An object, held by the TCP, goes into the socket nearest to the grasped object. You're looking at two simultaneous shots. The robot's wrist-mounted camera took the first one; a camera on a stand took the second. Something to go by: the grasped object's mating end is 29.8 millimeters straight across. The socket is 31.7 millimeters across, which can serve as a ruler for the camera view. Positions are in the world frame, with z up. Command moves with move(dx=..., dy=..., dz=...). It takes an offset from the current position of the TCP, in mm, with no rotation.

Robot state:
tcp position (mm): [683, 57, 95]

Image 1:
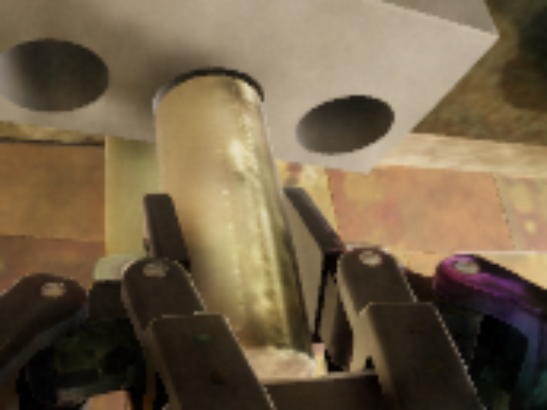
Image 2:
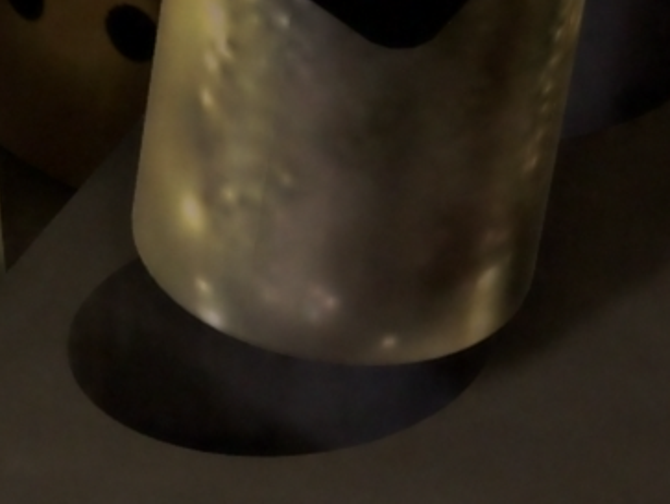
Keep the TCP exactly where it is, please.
move(dx=0, dy=0, dz=0)
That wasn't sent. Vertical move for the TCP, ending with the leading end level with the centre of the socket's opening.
move(dx=0, dy=0, dz=-7)
